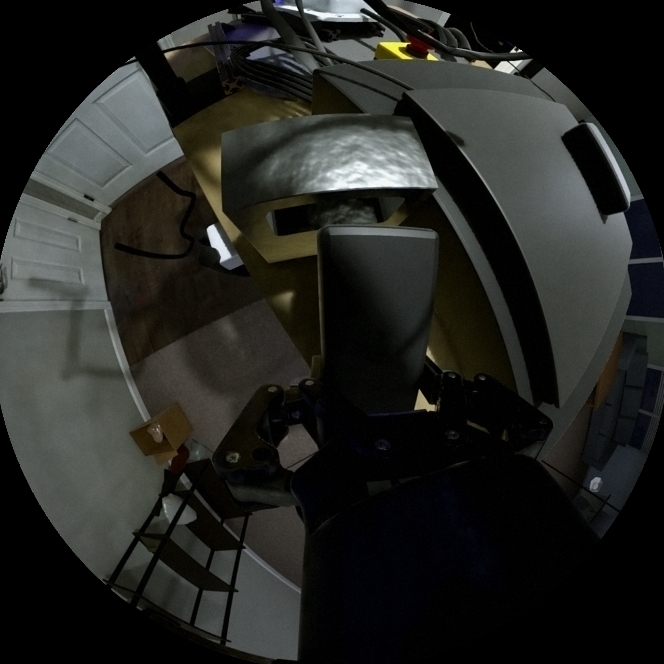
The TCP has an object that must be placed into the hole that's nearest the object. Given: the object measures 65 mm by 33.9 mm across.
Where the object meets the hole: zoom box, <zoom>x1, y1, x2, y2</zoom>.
<zoom>240, 60, 640, 460</zoom>
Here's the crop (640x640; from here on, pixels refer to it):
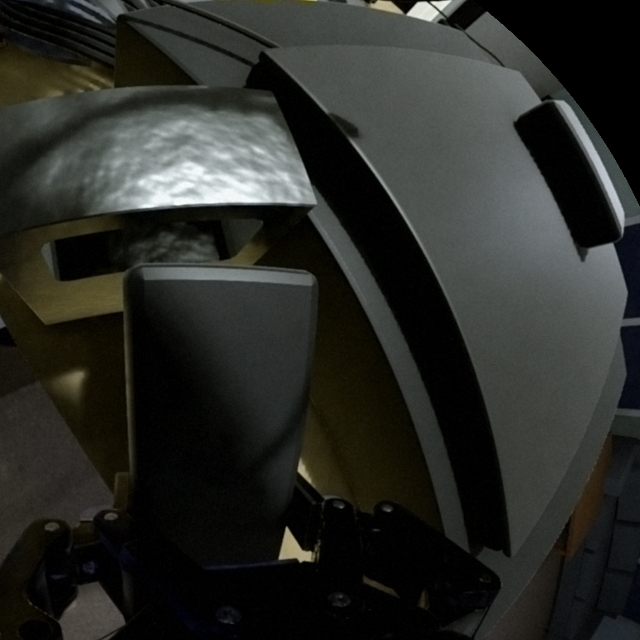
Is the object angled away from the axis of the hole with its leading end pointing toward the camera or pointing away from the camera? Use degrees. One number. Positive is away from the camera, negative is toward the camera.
-17
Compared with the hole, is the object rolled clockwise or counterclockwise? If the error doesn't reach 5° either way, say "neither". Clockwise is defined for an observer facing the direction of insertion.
neither
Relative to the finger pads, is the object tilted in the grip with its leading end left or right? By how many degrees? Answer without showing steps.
Left, 1°
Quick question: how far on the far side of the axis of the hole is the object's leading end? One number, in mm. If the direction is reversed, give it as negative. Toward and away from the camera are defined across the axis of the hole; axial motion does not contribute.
6.1
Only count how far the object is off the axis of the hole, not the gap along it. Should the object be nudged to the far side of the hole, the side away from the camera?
No
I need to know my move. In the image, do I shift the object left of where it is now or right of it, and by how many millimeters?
Left of it, 21.0 mm
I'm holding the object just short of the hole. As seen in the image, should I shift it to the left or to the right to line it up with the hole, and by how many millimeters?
To the left, 21.0 mm
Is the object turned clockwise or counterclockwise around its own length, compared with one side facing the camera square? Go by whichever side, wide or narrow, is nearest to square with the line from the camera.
Clockwise
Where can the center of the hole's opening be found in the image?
(152, 249)
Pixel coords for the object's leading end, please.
(218, 265)
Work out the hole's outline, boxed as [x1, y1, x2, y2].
[37, 218, 269, 283]
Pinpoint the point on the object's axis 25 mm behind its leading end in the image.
(217, 335)
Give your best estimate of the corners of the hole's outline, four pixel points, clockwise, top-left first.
(37, 243), (269, 218), (232, 260), (56, 283)
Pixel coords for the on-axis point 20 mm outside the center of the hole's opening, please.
(162, 304)
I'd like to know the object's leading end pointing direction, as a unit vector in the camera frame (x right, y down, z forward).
[-0.02, -0.91, -0.41]
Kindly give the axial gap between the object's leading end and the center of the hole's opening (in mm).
8.2 mm
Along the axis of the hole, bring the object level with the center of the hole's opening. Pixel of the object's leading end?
(213, 244)
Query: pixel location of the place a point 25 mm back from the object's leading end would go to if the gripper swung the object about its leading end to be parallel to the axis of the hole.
(232, 334)
